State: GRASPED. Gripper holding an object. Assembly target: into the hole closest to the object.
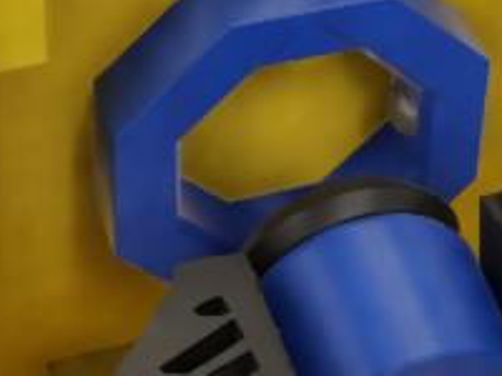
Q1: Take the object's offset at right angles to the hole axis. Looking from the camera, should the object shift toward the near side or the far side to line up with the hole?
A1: Near side
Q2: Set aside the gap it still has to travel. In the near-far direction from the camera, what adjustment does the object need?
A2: Move it nearer the camera.
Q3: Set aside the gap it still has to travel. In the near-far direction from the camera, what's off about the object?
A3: It's too far from the camera.
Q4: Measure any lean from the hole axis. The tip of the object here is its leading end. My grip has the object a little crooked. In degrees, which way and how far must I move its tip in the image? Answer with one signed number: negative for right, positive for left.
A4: 3°
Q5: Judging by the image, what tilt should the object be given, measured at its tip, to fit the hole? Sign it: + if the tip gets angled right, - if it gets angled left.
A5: -3°
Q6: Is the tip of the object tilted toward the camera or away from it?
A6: toward
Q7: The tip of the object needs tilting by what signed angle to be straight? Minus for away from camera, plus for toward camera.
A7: -7°
